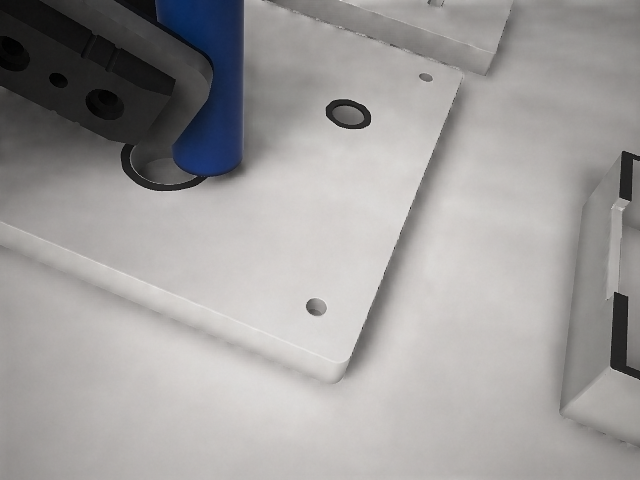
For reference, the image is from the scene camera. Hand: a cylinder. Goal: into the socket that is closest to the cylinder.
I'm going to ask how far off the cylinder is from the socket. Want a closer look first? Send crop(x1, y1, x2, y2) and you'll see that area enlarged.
crop(30, 0, 360, 330)
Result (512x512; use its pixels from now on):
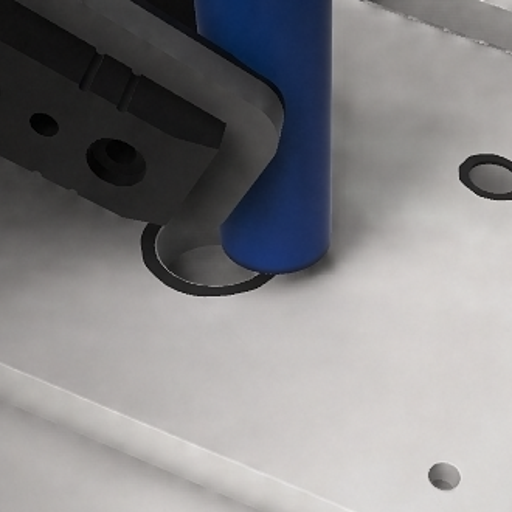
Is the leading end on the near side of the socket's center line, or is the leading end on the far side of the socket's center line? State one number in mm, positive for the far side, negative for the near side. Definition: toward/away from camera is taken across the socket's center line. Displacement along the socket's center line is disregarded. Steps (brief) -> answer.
Leading end at [276, 239], socket at [215, 244]
Gap along the axis ≈ 2.6 mm
Pushed straight in, it lands at [276, 252]
Its miss has a component of 7.1 px to the near side
Scale that way ≈ 4.62 px/mm
Offset = 7.1 / 4.62 = 1.5 mm
Final answer: -1.5
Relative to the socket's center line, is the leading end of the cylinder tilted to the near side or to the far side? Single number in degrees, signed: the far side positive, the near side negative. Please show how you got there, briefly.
Leading end at [276, 239]
30 mm back along its center line: [266, 55]
If it were straight, that would be at [281, 59]
The difference has a component of 3.7 px to the far side
At about 4.56 px/mm, that's 3.7 / 4.56 = 0.8 mm
Its rear end leans asin(0.8 / 30) = 2° that way, so its leading end points to the near side
Final answer: -2
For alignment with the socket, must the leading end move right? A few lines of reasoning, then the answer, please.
Leading end at [276, 239], socket at [215, 244]
Gap along the axis ≈ 2.6 mm
Pushed straight in, it lands at [276, 252]
Its miss has a component of 60.3 px right
Scale that way ≈ 6.86 px/mm
Offset = 60.3 / 6.86 = 8.8 mm
Final answer: No
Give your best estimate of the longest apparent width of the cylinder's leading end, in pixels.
110 px
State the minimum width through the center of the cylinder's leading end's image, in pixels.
71 px
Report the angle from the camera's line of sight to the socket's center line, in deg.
47°
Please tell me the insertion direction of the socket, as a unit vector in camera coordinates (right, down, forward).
[-0.16, 0.64, 0.76]
